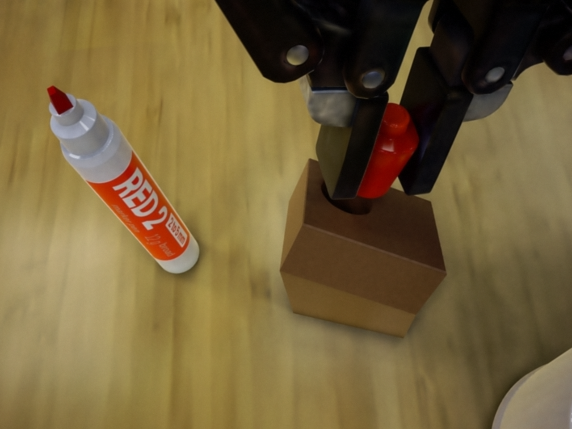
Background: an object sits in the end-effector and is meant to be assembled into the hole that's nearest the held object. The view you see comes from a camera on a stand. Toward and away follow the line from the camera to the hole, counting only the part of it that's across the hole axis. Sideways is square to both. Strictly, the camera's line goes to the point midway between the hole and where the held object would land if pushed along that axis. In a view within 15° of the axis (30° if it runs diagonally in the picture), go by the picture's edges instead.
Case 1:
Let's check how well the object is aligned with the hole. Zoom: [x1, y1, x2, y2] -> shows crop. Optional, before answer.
[260, 40, 440, 220]
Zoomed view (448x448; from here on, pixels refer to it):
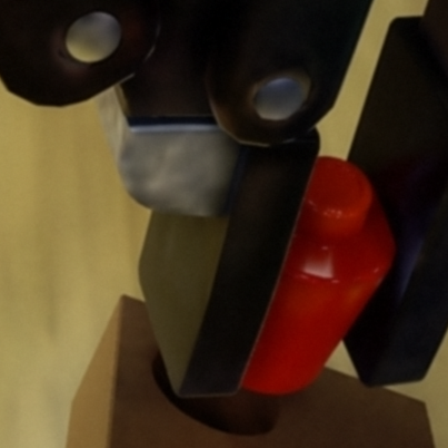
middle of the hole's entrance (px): (215, 387)
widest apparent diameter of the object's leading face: 127 px
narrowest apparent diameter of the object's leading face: 97 px
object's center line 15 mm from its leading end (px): (297, 266)
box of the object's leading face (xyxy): [202, 293, 325, 396]
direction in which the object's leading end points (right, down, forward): [-0.14, 0.53, 0.84]
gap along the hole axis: 9.1 mm
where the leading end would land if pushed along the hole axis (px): (233, 398)
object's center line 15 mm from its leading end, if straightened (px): (318, 244)
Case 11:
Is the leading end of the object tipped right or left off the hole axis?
right
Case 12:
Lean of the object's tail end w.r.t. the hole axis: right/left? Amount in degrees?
3 degrees left
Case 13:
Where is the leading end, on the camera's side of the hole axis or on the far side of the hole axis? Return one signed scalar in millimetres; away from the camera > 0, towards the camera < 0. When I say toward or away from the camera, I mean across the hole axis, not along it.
-0.4
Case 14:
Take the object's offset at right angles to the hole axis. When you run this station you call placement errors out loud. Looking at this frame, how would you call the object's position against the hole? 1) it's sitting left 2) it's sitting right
2
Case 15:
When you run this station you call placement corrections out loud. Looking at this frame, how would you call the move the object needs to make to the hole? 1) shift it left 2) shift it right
1
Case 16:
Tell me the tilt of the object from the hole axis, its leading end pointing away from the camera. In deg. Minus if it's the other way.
21
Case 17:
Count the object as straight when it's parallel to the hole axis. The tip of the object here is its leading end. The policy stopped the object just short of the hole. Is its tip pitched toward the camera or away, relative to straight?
Its tip is pitched away from the camera.
